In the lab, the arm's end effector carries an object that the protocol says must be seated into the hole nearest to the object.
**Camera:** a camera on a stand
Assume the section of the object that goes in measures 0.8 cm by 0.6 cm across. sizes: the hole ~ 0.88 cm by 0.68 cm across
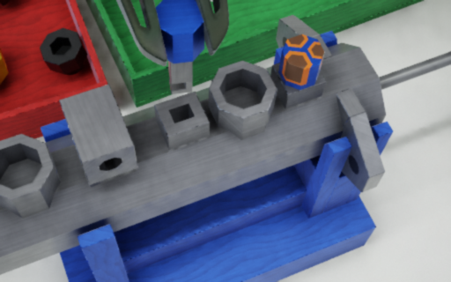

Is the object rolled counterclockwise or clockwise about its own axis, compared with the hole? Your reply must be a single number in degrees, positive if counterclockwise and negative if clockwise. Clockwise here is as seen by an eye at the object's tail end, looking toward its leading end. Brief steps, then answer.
Across its leading end, its midline runs from [170, 88] to [191, 85]
Matched to the hole, that would run from [170, 90] to [190, 83]
So it's rolled about 13° clockwise
=> -13
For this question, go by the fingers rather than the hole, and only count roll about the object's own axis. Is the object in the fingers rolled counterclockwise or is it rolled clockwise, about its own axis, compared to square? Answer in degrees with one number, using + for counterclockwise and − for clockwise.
-7
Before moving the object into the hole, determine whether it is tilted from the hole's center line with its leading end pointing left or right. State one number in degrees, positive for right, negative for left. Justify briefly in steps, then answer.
Leading end at [180, 86]
30 mm back along its center line: [179, 37]
If it were straight, that would be at [178, 38]
The difference has a component of 1.0 px right
At about 2.97 px/mm, that's 1.0 / 2.97 = 0.3 mm
Its tail end leans asin(0.3 / 30) = 1° that way, so its leading end points left
=> -1
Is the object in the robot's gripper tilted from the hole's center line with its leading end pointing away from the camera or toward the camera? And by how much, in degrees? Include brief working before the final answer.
If it were straight, the object would be seen about 33° from end-on
It's seen about 34° from end-on
Its tail end leans 34 - 33 = 1° away from the camera, so its leading end points toward the camera
=> toward, 1°
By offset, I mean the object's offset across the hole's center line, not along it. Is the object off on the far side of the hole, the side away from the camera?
No
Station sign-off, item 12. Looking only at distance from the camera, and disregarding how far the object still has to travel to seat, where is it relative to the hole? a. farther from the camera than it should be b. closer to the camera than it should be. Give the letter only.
b
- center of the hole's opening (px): [181, 113]
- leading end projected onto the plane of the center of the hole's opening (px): [181, 114]
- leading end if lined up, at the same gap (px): [180, 85]
